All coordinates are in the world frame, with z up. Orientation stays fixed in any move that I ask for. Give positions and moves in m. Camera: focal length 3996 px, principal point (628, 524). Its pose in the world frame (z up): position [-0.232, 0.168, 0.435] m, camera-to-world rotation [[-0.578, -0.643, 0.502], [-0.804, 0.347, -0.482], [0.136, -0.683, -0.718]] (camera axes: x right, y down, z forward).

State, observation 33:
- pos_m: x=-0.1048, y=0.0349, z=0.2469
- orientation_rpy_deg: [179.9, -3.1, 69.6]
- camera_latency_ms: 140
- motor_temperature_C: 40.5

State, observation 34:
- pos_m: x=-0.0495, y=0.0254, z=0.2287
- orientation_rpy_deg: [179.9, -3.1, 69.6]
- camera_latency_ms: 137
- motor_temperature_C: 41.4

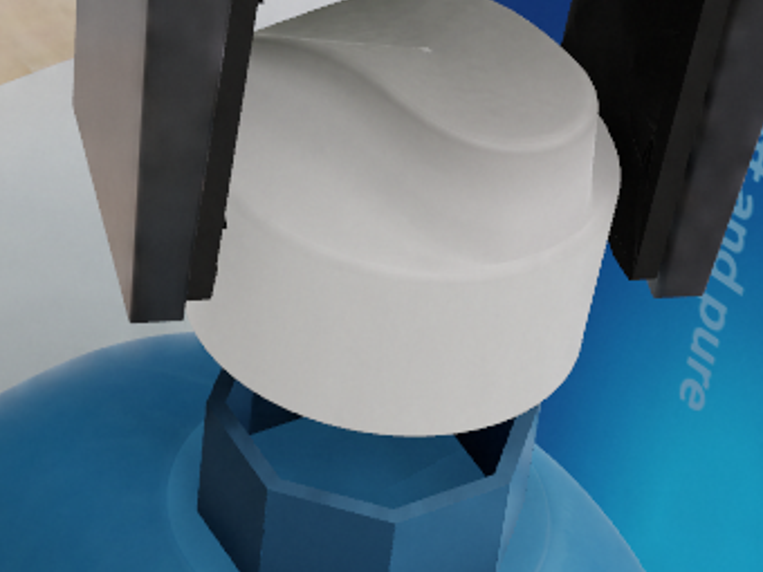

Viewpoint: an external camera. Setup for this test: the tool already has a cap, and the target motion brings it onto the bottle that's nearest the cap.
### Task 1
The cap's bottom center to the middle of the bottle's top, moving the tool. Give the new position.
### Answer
x=-0.0519, y=0.0269, z=0.2209
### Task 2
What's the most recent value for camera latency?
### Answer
137 ms
